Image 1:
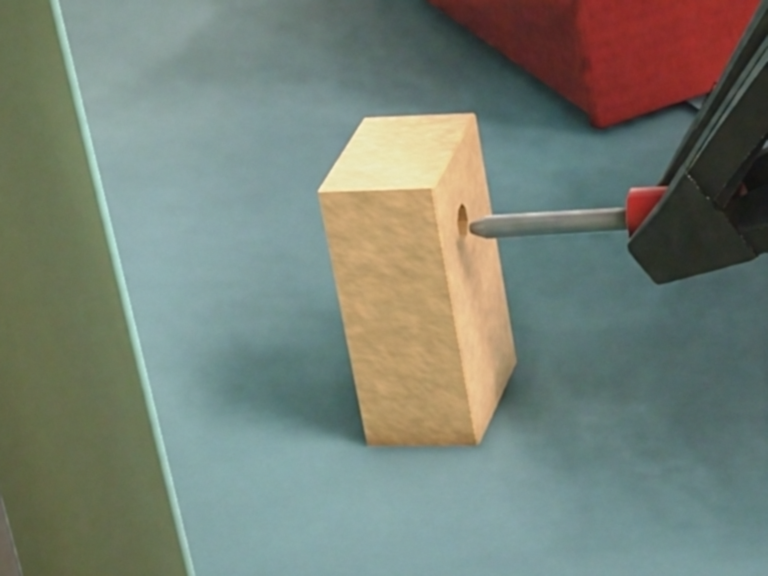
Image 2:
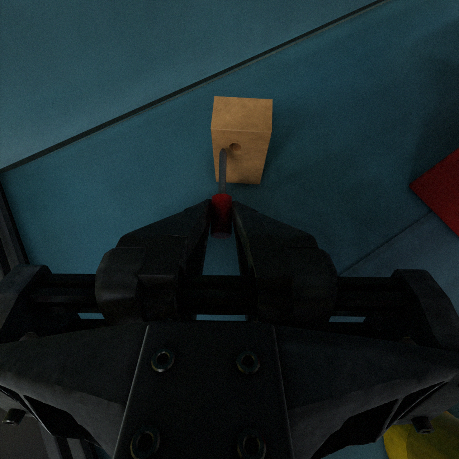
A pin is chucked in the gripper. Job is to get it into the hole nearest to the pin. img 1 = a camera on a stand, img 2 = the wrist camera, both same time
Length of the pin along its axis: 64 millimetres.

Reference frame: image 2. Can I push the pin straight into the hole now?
Not yet. Tilt the pin's back end 3° left, pivoting on its leading end. Move the pin 8 mm right and 2 mm away from the camera. Then guide it straight in.
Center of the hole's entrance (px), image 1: (462, 222)
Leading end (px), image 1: (469, 228)
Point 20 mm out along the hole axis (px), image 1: (545, 219)
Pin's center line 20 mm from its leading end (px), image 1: (554, 223)
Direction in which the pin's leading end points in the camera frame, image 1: [-0.96, 0.05, 0.26]
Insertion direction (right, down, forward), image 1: [-0.95, 0.02, 0.31]
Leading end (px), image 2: (223, 149)
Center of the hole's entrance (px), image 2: (235, 147)
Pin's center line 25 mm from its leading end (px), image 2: (222, 180)
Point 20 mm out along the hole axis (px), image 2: (233, 171)
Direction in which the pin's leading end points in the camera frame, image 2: [0.01, -0.94, 0.33]
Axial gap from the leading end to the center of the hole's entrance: 4 mm
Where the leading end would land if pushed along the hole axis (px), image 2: (223, 144)
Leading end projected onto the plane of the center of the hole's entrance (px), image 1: (452, 228)
